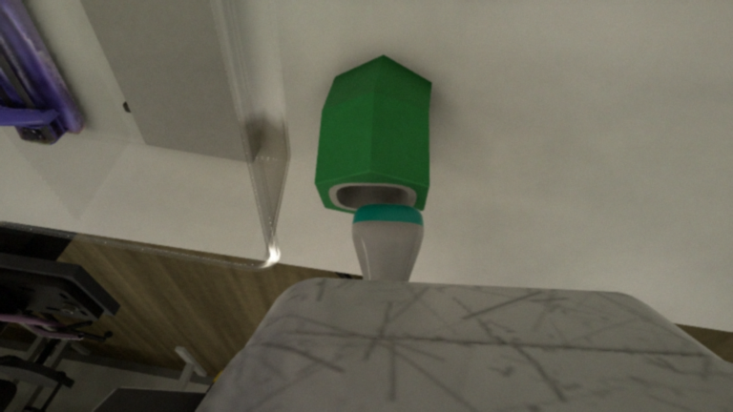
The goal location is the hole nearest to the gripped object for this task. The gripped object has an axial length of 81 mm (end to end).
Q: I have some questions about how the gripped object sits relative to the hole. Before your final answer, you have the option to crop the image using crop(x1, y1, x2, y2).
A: crop(290, 140, 470, 320)
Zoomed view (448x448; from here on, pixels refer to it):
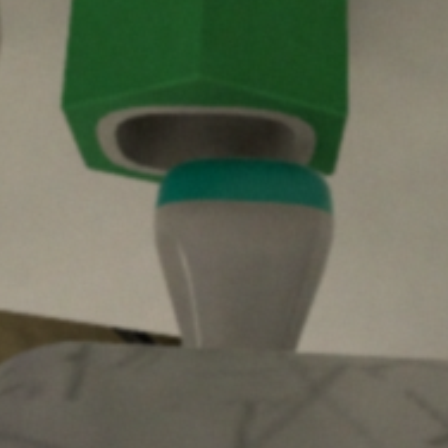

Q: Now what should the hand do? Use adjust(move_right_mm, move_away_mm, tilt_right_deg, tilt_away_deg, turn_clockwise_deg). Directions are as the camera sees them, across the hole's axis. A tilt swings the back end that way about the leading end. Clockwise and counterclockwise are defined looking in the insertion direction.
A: adjust(-6.4, 2.0, 1, 1, 0)

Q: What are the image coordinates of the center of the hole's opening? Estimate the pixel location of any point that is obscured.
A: (206, 145)

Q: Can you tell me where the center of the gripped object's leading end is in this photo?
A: (246, 172)

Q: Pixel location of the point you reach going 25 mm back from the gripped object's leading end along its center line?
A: (239, 331)

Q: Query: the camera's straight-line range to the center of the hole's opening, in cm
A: 16.0 cm

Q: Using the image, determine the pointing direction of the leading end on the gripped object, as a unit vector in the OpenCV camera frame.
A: [0.06, -0.93, 0.37]

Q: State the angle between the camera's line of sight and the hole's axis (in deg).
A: 67.9°

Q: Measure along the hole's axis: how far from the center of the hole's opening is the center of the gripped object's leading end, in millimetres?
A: 5.2 mm

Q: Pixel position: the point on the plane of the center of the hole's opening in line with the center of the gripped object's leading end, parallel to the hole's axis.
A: (247, 141)

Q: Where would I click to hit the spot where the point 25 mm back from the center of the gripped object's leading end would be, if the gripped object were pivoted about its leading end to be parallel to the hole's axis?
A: (241, 332)
